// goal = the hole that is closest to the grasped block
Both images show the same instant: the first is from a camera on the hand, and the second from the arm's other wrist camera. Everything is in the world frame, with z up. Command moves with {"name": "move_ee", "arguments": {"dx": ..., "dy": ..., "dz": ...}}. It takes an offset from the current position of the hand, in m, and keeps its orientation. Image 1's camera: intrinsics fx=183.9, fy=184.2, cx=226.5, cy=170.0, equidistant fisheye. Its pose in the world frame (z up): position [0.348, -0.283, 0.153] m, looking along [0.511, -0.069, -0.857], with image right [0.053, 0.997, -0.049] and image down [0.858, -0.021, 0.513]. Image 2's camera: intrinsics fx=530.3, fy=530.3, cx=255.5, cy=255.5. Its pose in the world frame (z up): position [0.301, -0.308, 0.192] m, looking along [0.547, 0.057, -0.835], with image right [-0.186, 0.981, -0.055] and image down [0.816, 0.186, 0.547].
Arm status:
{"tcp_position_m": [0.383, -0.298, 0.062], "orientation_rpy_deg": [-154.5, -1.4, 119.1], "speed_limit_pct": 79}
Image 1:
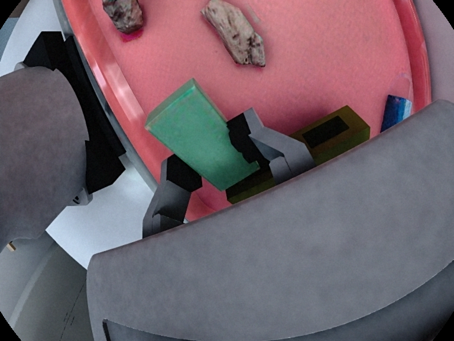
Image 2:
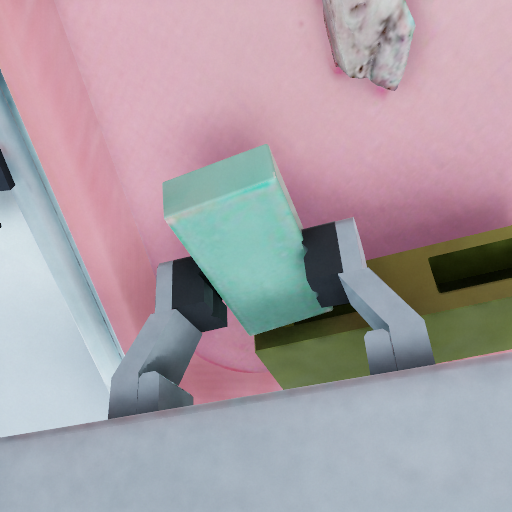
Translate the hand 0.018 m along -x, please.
{"name": "move_ee", "arguments": {"dx": -0.018, "dy": 0.000, "dz": 0.000}}

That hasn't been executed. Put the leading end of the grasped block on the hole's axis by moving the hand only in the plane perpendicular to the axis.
{"name": "move_ee", "arguments": {"dx": -0.007, "dy": 0.009, "dz": -0.004}}
